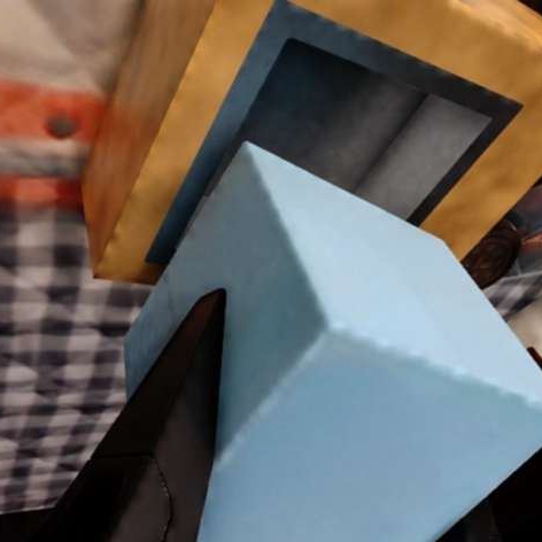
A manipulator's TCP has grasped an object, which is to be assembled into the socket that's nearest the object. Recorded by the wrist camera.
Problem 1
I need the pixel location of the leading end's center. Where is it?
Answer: (285, 288)

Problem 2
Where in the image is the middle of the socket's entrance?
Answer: (332, 184)

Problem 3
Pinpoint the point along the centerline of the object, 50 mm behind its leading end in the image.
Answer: (345, 445)

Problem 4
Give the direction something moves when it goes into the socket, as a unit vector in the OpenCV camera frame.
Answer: [-0.29, -0.74, 0.60]

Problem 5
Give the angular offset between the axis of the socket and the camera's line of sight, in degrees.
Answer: 47°

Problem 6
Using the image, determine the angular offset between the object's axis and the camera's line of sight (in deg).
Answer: 41°

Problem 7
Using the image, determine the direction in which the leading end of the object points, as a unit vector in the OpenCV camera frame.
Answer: [-0.25, -0.59, 0.77]

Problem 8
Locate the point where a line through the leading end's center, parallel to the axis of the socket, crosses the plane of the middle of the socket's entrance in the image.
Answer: (269, 245)

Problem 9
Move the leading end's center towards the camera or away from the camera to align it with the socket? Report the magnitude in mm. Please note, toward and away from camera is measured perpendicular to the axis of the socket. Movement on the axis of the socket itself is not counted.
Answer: Towards, 12.1 mm

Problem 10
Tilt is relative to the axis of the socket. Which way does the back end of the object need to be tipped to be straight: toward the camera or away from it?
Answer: The back end needs to be tipped away from the camera.

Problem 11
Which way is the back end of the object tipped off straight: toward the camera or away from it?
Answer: The back end is tipped toward the camera.

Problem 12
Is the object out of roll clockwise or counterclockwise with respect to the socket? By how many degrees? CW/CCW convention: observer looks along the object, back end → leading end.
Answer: Clockwise, 7°
